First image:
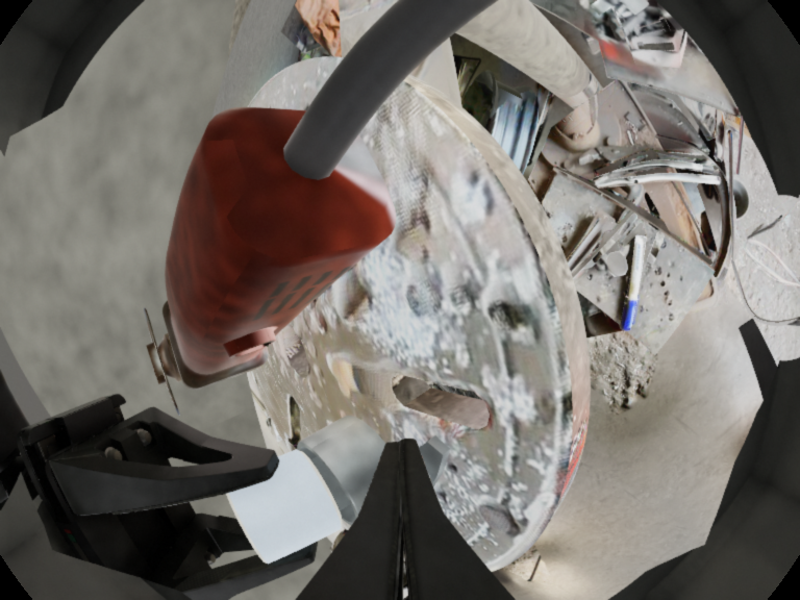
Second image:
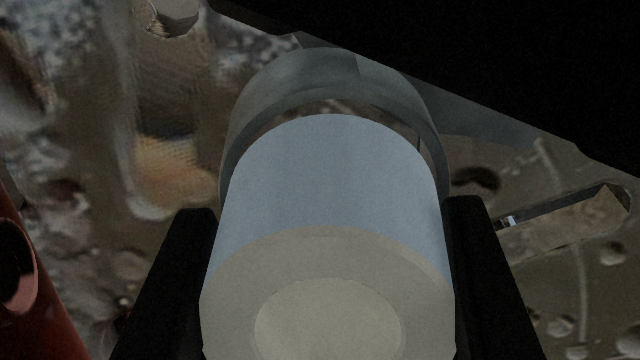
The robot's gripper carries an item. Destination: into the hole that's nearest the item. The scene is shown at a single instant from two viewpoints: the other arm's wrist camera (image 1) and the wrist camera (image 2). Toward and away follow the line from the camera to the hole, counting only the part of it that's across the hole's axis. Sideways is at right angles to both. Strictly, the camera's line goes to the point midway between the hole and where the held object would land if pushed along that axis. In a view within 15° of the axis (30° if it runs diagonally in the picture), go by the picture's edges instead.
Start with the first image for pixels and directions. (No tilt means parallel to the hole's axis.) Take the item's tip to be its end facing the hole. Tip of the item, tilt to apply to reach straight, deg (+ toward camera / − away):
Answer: -2°
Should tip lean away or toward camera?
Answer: away
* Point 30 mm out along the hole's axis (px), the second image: (346, 301)
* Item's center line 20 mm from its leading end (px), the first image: (272, 509)
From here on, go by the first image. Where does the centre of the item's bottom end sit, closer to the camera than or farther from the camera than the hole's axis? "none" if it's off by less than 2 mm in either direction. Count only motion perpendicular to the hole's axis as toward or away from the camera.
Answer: none
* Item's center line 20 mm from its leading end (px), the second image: (329, 278)
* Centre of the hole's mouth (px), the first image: (326, 485)
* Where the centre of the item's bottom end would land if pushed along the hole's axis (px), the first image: (325, 484)
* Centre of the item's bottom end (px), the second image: (332, 202)
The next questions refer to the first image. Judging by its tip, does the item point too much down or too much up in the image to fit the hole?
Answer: down
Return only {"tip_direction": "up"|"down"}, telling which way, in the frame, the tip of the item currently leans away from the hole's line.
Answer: {"tip_direction": "down"}
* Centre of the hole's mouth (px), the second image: (335, 195)
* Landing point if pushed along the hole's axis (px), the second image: (331, 194)
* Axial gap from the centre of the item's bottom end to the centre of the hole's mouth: 3 mm
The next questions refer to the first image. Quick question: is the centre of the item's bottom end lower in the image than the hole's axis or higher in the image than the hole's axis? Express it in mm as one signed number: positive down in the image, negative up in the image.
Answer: 0
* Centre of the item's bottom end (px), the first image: (319, 488)
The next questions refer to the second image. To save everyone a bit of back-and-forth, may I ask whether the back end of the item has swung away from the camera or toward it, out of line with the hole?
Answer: Away
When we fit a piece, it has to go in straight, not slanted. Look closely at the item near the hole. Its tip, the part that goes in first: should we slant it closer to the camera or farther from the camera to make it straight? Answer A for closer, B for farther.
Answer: B
